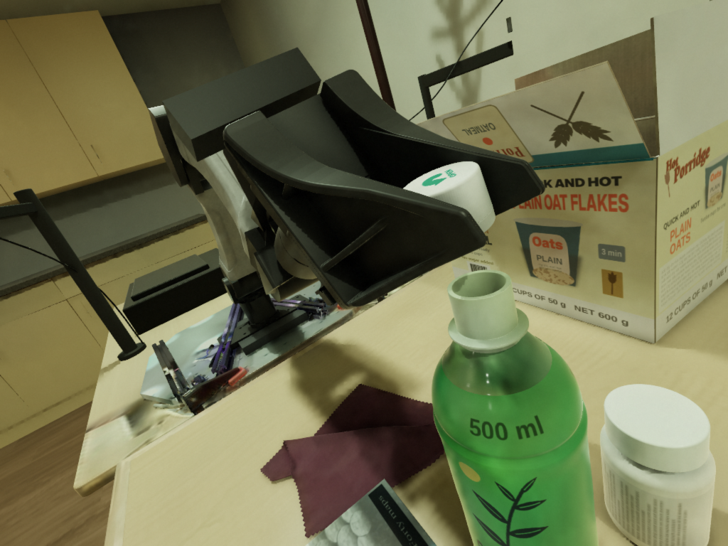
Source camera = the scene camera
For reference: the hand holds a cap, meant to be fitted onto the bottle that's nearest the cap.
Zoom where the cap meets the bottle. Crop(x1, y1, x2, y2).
crop(380, 130, 560, 310)
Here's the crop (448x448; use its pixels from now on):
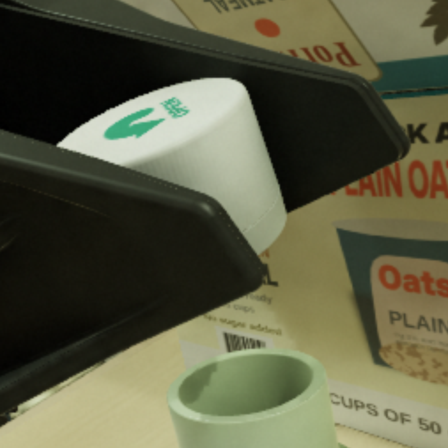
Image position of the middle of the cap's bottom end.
(182, 244)
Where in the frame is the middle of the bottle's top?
(243, 382)
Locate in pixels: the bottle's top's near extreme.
(252, 419)
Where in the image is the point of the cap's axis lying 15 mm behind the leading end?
(152, 156)
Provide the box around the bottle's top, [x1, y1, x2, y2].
[166, 346, 325, 421]
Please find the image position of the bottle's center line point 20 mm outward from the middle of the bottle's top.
(219, 270)
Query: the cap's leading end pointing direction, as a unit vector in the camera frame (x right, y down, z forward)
[0.41, 0.80, 0.43]
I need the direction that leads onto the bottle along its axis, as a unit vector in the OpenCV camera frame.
[0.30, 0.89, 0.35]
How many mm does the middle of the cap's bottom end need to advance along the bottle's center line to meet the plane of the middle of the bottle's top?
25 mm
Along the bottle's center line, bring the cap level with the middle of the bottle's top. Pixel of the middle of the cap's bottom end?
(214, 386)
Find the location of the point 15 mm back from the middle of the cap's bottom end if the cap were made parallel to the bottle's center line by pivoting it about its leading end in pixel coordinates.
(161, 150)
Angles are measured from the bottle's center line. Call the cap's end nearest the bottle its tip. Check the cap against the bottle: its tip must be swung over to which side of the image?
Left
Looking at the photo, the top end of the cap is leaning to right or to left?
left
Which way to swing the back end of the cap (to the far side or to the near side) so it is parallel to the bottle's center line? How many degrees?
7 degrees to the far side
